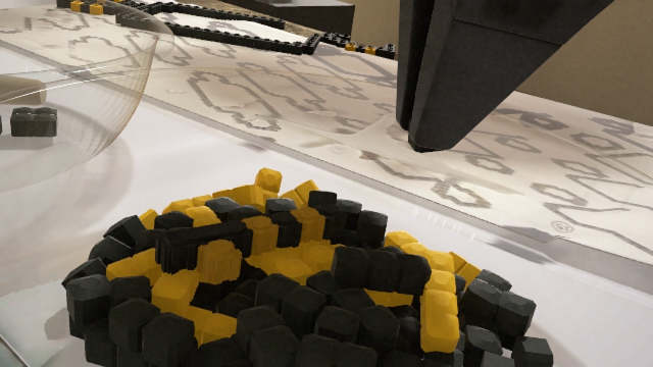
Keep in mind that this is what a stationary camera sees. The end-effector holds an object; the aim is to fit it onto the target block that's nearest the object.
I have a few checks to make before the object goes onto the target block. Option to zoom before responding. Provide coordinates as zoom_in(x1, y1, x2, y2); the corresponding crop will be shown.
zoom_in(280, 70, 490, 280)
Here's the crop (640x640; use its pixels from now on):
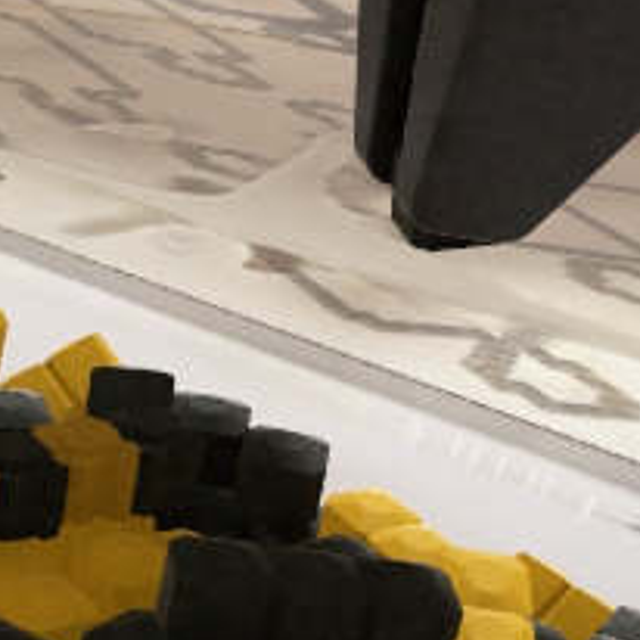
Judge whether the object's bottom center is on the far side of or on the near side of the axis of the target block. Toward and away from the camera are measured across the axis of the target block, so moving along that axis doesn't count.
Far side
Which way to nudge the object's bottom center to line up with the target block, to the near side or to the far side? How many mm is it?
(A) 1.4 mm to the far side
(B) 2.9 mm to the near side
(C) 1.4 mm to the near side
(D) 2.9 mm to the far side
B
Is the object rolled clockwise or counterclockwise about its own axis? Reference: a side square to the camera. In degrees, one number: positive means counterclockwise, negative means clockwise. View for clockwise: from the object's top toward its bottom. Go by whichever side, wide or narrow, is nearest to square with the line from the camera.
20
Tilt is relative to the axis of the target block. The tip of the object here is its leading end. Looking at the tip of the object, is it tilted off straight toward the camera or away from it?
Away
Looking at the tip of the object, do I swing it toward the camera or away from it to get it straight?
Toward
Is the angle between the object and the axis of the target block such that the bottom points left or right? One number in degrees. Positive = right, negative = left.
8
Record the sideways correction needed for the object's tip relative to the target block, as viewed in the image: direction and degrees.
Left, 8°
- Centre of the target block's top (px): (419, 537)
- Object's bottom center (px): (448, 227)
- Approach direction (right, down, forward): [-0.13, 0.90, 0.41]
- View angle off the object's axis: 65 deg
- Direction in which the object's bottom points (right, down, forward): [0.03, 0.87, 0.48]
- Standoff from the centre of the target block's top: 28.4 mm
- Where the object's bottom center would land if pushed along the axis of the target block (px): (386, 514)
